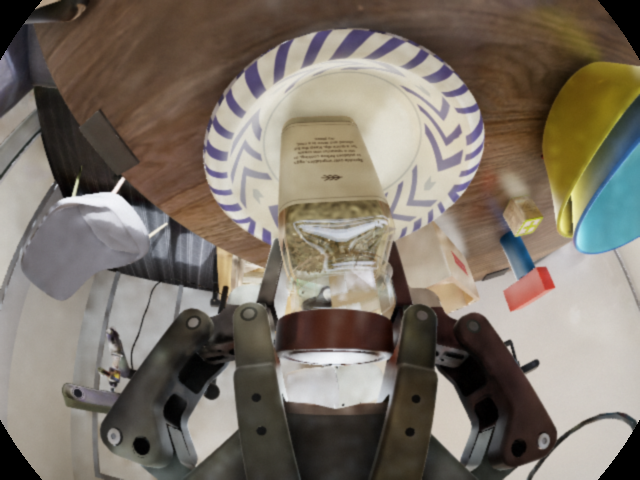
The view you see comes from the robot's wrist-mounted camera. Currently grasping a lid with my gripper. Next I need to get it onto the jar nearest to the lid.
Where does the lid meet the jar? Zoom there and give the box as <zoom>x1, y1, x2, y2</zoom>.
<zoom>230, 220, 430, 420</zoom>
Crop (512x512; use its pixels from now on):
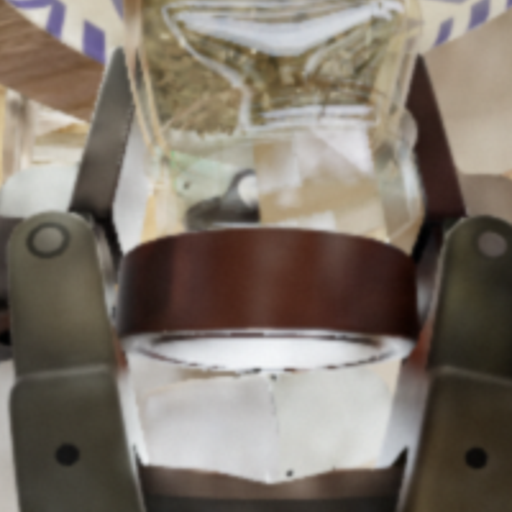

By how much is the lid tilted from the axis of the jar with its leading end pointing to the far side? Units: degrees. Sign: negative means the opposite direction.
1

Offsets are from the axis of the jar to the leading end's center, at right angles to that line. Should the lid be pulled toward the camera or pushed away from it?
pulled

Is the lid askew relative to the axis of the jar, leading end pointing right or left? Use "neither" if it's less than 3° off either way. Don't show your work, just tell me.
Right

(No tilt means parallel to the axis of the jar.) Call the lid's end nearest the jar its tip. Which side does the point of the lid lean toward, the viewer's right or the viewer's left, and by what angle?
The viewer's right, 7°
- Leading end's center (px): [267, 273]
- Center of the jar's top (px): [291, 234]
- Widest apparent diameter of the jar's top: 266 px
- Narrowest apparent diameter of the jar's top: 83 px
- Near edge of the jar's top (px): [288, 184]
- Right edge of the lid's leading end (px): [414, 269]
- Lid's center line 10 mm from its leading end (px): [265, 340]
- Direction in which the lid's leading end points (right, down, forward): [0.04, -0.82, 0.57]
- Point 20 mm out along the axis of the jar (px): [309, 375]
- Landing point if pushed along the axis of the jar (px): [264, 250]
